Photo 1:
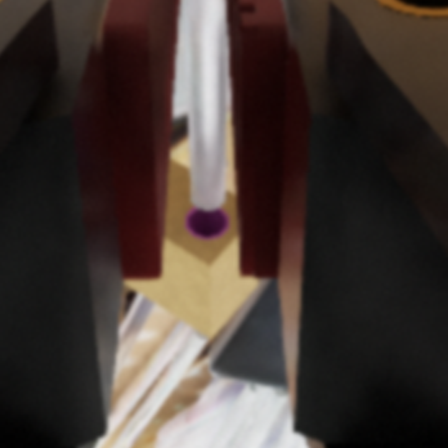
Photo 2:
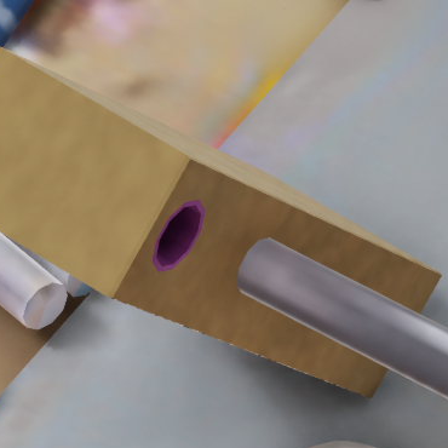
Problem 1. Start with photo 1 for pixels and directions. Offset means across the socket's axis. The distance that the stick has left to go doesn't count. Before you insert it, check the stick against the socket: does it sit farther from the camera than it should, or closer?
Closer
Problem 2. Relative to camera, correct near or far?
Far
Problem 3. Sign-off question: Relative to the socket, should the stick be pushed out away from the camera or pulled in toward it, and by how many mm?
Out away from the camera, 2 mm
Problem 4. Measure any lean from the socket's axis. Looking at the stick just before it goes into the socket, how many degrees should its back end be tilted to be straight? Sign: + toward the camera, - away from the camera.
-4°
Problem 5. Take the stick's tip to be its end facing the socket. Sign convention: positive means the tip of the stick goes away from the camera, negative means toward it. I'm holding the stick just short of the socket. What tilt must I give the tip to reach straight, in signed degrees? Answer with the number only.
-4
